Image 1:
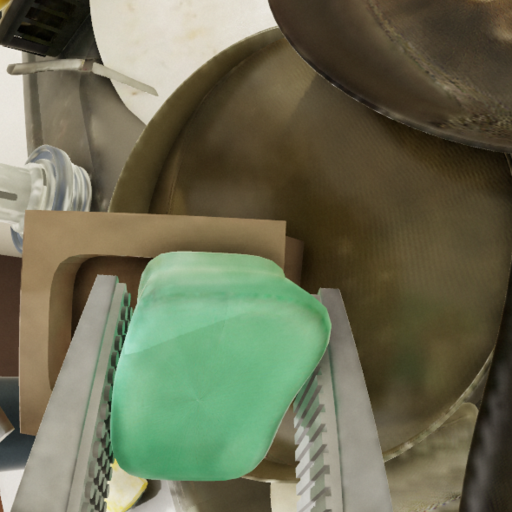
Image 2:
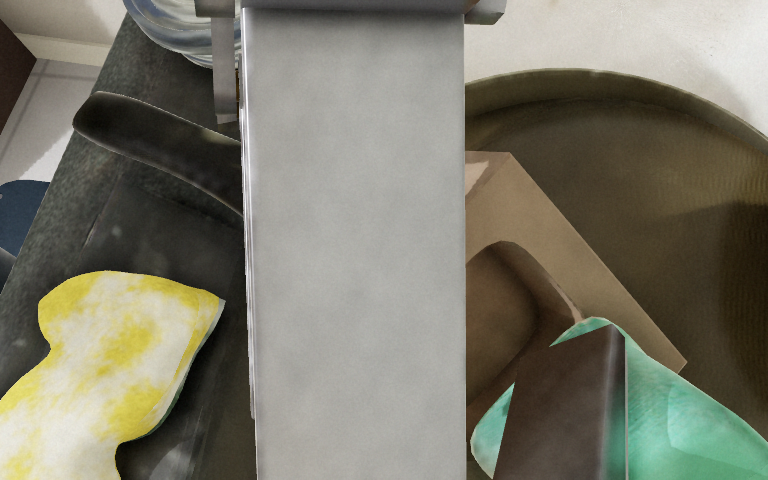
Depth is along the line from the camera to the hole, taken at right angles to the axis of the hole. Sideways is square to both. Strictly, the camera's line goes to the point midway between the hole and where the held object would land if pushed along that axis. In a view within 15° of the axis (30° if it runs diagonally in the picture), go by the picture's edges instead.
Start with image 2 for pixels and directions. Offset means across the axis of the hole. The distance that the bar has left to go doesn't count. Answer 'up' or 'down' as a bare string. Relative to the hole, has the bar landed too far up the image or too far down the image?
down
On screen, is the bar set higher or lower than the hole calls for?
lower
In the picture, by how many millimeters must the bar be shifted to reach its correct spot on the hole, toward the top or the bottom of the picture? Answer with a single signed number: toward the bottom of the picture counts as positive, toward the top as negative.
-2.8 mm
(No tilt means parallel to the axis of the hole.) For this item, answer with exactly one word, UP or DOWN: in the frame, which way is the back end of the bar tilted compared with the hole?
DOWN
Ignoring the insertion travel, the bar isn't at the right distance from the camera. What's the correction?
Bring it closer to the camera.
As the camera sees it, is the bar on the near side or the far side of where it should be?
the far side
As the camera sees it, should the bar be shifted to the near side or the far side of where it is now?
the near side
